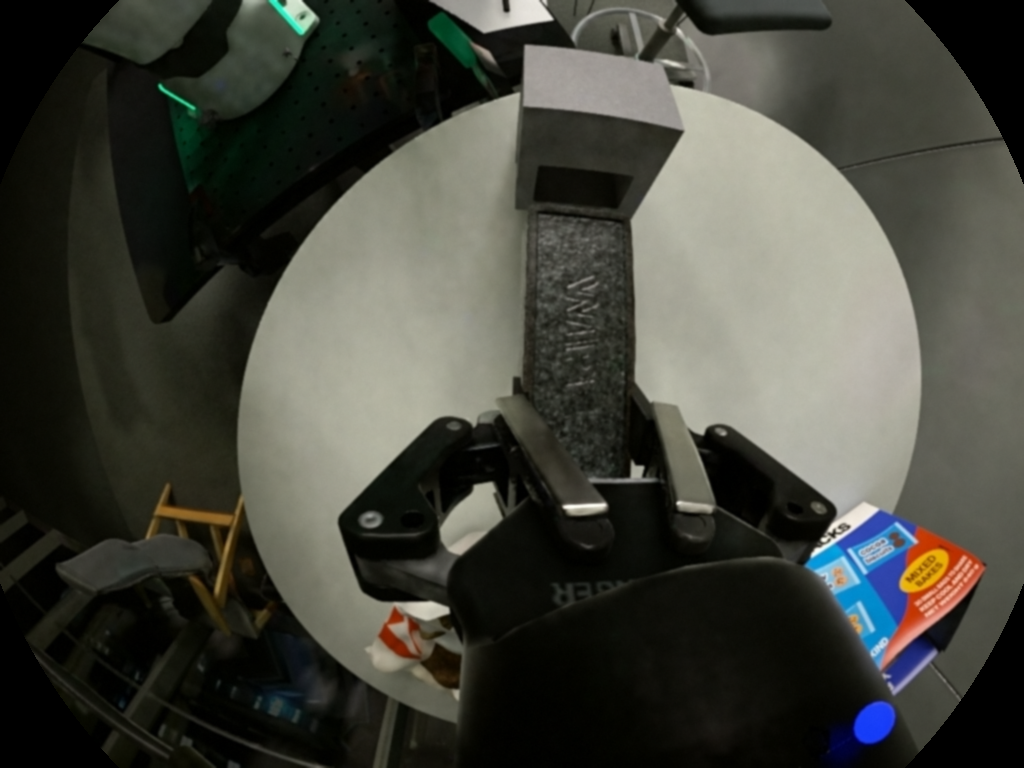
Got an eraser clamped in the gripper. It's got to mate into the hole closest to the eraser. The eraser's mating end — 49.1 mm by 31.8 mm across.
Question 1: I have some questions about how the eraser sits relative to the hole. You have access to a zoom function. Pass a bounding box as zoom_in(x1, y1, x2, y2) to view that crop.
zoom_in(330, 60, 840, 570)
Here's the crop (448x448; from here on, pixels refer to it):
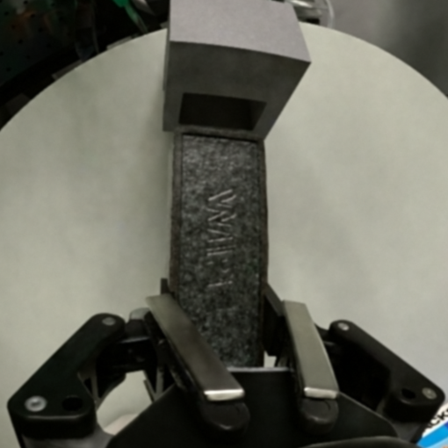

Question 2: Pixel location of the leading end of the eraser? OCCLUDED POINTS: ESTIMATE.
(214, 141)

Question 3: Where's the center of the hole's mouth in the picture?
(221, 112)

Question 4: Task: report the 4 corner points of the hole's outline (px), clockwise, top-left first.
(182, 92), (267, 102), (252, 131), (177, 124)

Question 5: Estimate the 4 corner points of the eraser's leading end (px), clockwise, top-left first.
(176, 124), (262, 134), (244, 156), (171, 150)

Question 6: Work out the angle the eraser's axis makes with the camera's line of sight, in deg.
63 deg

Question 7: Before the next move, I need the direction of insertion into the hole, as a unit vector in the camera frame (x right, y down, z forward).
[0.03, -0.99, 0.13]

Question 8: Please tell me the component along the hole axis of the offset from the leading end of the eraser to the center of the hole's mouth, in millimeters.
27.3 mm

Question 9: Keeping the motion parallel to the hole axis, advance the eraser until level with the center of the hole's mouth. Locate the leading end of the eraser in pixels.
(212, 104)

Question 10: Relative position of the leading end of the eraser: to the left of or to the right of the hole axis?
left

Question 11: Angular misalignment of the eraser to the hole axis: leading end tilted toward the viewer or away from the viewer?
toward

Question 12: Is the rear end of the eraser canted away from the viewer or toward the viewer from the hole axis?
away

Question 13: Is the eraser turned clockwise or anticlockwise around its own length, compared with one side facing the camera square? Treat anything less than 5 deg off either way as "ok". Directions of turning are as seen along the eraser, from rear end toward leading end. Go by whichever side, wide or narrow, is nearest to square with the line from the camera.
clockwise

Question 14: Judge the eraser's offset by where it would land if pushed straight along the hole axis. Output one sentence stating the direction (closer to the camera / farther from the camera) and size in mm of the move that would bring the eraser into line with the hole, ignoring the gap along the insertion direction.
Move it 8.5 mm farther from the camera.

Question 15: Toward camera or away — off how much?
8.5 mm toward the camera.

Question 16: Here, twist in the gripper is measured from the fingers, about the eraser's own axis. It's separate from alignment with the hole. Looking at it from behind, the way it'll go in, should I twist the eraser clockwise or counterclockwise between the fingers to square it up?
counterclockwise

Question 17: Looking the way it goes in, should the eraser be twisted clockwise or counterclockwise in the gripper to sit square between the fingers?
It should be twisted counterclockwise in the gripper.

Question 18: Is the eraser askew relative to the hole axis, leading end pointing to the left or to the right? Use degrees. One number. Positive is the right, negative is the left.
1

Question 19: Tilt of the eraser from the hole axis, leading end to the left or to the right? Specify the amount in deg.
right, 1 deg
